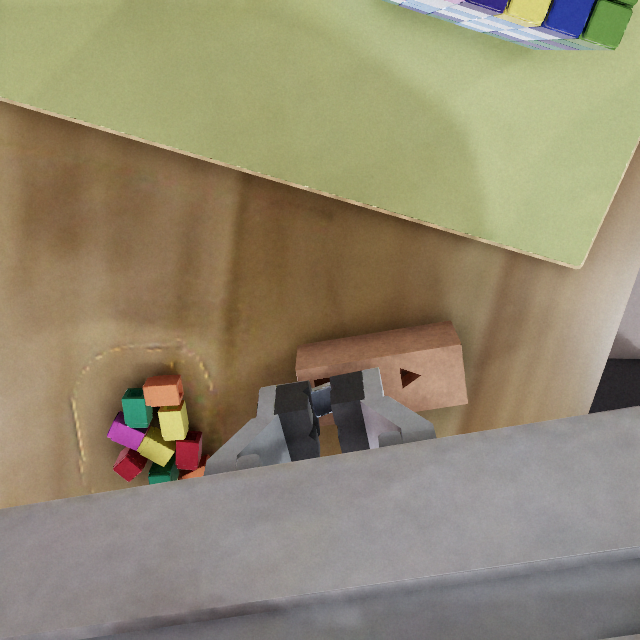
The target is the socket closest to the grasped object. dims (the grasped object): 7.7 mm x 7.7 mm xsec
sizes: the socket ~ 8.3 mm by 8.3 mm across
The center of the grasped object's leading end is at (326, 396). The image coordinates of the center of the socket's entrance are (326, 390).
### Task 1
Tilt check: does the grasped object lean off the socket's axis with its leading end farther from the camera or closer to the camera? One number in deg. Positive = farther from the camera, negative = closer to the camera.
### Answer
20
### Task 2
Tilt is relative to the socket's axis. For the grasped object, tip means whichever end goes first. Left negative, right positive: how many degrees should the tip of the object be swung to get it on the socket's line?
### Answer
-4°
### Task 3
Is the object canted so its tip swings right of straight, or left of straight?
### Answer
Right
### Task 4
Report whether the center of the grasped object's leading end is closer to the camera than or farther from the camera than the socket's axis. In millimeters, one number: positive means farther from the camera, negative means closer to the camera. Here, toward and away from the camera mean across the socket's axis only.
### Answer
0.0
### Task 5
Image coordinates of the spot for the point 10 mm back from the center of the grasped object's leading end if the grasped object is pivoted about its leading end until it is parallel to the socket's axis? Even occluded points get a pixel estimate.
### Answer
(326, 412)
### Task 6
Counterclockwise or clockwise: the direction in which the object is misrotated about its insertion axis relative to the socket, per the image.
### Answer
counterclockwise
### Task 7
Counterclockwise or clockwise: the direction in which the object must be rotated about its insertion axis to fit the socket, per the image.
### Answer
clockwise
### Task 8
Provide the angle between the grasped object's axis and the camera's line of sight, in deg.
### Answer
9
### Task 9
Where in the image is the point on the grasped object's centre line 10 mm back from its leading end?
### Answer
(324, 401)
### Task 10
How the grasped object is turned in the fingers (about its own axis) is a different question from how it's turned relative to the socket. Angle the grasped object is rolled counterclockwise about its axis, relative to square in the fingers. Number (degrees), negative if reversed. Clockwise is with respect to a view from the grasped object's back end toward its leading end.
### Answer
11
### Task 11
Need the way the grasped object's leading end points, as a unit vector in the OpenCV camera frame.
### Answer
[0.08, -0.03, 1.00]
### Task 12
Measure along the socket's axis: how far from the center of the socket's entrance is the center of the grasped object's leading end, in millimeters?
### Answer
4.0 mm
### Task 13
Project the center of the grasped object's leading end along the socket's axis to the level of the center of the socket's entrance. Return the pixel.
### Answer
(326, 390)
